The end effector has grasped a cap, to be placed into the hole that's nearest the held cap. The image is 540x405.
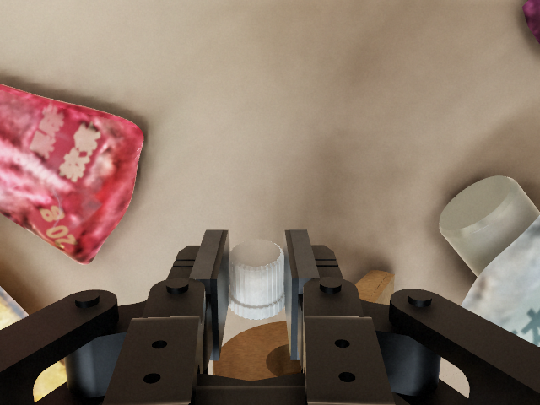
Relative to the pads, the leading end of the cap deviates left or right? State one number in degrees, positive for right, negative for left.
0
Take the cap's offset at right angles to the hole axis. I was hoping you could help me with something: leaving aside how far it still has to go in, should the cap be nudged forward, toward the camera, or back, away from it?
forward
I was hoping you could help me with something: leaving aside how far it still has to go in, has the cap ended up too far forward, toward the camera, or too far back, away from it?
back
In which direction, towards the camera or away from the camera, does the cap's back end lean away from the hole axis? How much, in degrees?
Towards, 14°
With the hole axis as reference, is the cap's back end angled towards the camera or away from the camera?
Towards
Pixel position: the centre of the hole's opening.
(301, 361)
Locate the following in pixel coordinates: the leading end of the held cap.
(257, 301)
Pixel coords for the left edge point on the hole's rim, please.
(265, 361)
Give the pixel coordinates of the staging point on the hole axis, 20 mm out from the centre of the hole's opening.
(301, 302)
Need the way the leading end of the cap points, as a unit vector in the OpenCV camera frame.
[-0.01, 0.88, 0.48]
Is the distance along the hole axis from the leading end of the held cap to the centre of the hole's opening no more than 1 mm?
No
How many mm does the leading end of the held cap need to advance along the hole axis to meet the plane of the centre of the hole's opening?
19.1 mm
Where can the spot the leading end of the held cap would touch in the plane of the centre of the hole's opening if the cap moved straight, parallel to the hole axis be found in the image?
(257, 357)
